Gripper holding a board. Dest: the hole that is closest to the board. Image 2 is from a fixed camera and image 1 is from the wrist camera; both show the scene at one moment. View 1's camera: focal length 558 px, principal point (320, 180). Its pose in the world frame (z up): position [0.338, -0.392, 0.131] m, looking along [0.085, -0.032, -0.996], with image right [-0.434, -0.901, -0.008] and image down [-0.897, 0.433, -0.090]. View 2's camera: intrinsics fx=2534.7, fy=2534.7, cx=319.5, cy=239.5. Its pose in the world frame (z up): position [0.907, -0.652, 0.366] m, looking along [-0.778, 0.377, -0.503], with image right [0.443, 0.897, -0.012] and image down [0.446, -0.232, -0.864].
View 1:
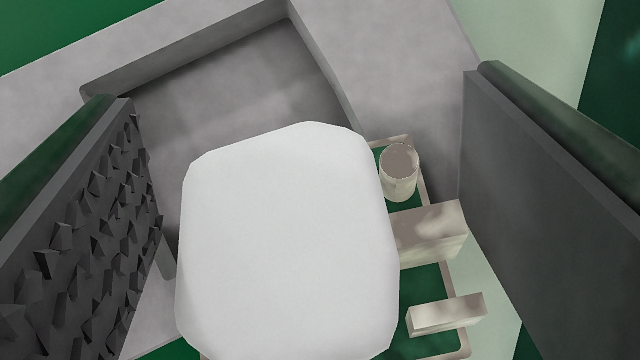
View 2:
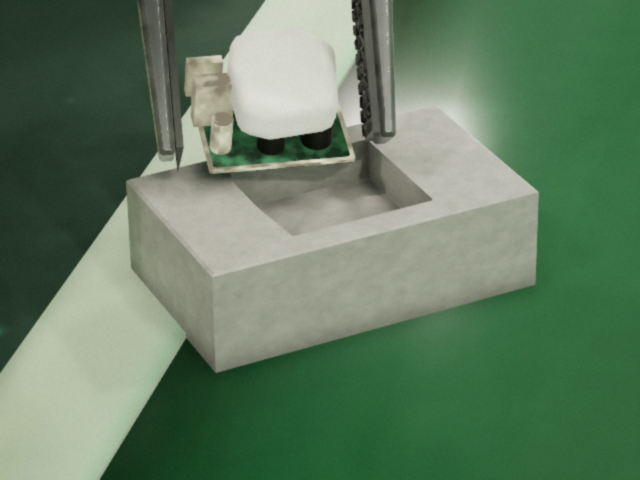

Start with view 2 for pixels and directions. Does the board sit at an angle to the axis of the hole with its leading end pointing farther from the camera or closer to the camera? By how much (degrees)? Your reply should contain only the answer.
Farther, 16°

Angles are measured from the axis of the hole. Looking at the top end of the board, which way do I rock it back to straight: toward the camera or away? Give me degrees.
Away from the camera, 16°

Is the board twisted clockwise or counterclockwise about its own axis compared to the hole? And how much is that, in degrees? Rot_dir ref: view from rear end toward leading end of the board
Clockwise, 14°

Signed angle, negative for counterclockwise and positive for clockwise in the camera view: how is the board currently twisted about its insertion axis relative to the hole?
14°

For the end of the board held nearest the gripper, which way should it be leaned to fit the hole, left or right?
left

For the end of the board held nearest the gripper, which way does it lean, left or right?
right

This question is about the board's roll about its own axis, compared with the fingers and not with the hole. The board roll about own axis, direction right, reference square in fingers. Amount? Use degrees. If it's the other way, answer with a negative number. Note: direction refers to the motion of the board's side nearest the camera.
6

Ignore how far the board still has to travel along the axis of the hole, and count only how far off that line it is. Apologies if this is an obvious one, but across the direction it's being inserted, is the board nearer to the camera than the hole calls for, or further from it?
further
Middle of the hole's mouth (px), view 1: (230, 131)
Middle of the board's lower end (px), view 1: (320, 263)
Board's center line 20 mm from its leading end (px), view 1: (306, 230)
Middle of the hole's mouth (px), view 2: (328, 186)
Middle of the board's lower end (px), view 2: (267, 122)
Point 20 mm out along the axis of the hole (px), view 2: (327, 122)
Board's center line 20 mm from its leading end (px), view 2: (272, 69)
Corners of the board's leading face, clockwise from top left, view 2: (181, 82), (327, 71), (355, 163), (204, 176)
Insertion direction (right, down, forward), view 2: [0.01, 0.86, 0.50]
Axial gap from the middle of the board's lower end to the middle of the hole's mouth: 7.9 mm
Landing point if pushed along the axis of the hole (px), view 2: (267, 147)
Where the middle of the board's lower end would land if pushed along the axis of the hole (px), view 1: (321, 261)

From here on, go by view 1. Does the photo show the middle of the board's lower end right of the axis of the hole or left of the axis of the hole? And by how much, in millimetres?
Right, 16.7 mm

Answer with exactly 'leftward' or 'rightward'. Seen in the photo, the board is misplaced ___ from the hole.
rightward
